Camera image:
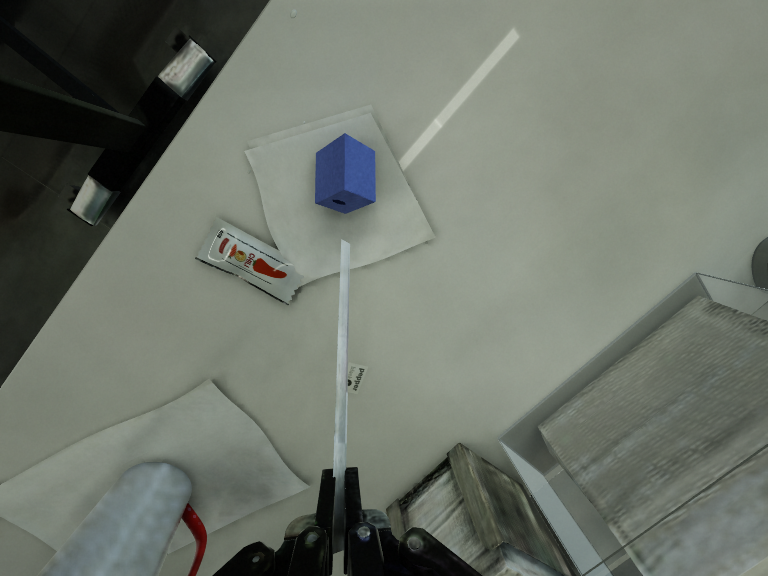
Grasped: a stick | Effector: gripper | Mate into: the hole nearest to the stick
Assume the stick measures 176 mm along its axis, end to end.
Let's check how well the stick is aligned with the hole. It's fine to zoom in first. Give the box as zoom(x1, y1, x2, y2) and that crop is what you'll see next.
zoom(310, 180, 430, 300)
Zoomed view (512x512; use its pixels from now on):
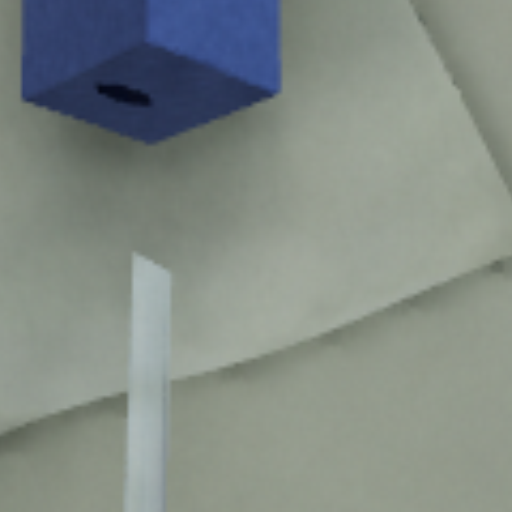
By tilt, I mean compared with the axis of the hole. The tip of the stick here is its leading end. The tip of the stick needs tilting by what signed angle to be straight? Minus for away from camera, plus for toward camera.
+21°
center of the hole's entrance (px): (123, 94)
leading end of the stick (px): (152, 262)
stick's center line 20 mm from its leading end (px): (149, 360)
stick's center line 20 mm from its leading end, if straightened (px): (152, 376)
